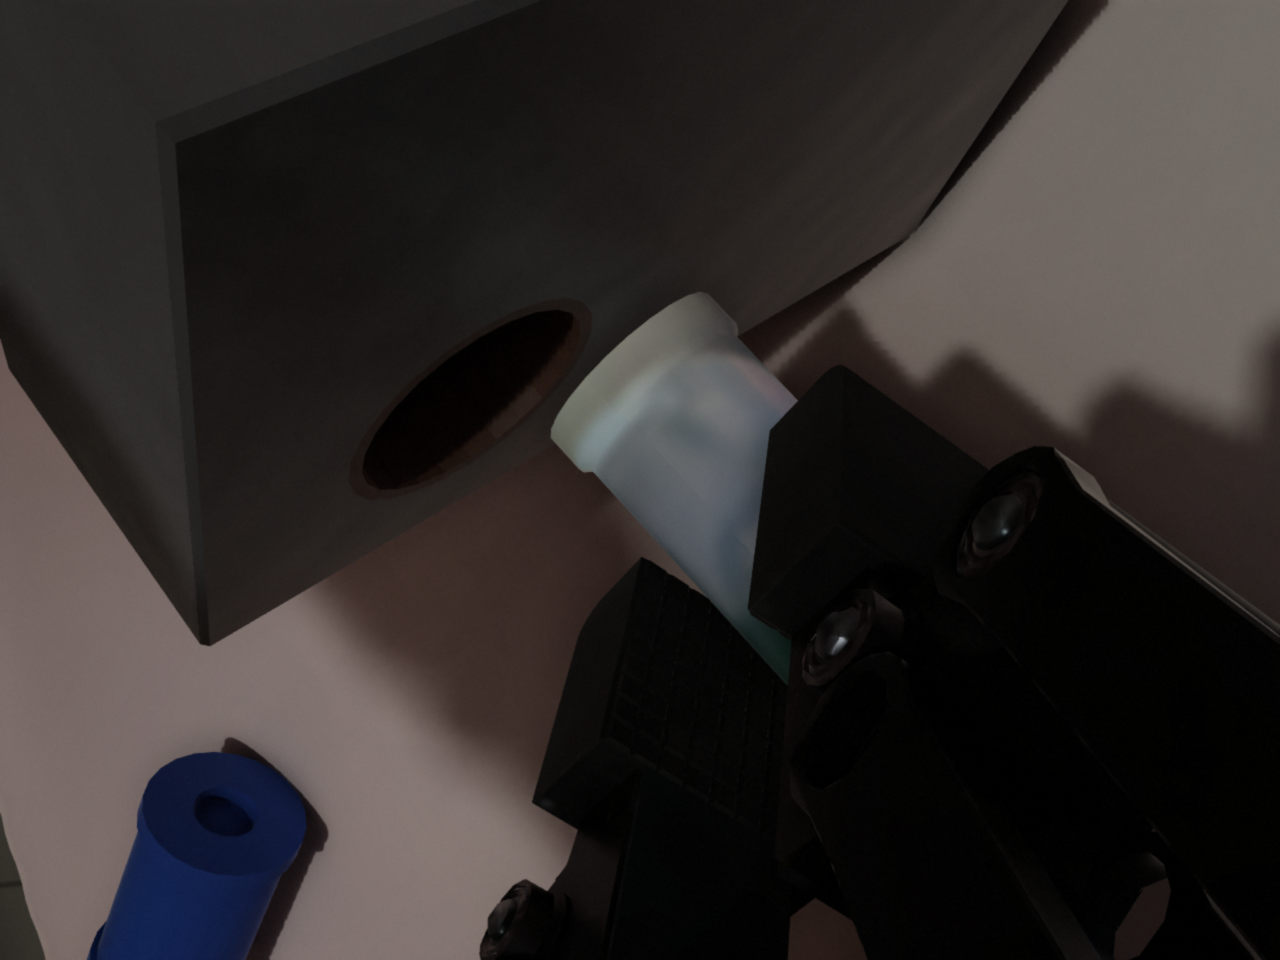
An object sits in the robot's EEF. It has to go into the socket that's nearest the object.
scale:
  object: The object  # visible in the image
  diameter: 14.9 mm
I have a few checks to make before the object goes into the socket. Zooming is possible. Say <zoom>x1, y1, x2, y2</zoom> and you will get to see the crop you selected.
<zoom>250, 0, 1000, 750</zoom>
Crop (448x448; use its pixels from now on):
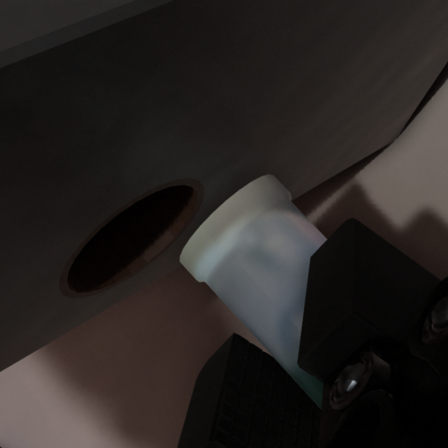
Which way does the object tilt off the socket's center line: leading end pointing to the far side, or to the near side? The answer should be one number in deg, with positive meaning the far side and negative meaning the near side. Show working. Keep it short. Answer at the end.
If it were straight, the object would be seen about 73° from end-on
It's seen about 77° from end-on
Its rear end leans 77 - 73 = 4° to the far side, so its leading end points to the near side
So: -4
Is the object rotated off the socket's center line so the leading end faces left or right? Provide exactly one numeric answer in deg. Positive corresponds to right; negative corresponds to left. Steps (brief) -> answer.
Leading end at [227, 220]
10 mm back along its center line: [284, 281]
If it were straight, that would be at [280, 283]
The difference has a component of 4.7 px right
At about 8.66 px/mm, that's 4.7 / 8.66 = 0.5 mm
Its rear end leans asin(0.5 / 10) = 3° that way, so its leading end points left
So: -3
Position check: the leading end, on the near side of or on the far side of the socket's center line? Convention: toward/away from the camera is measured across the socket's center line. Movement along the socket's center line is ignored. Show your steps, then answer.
Leading end at [227, 220], socket at [134, 240]
Gap along the axis ≈ 2.8 mm
Pushed straight in, it lands at [212, 202]
Its miss has a component of 20.3 px to the far side
Scale that way ≈ 2.93 px/mm
Offset = 20.3 / 2.93 = 6.9 mm
So: Far side
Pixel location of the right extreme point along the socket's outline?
[195, 190]
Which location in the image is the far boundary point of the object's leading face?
[233, 232]
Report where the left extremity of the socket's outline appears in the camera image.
[72, 291]
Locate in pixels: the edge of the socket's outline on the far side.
[153, 257]
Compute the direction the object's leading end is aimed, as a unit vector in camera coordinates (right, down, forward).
[-0.67, -0.73, 0.16]
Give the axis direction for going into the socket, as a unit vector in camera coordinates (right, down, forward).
[-0.62, -0.75, 0.23]
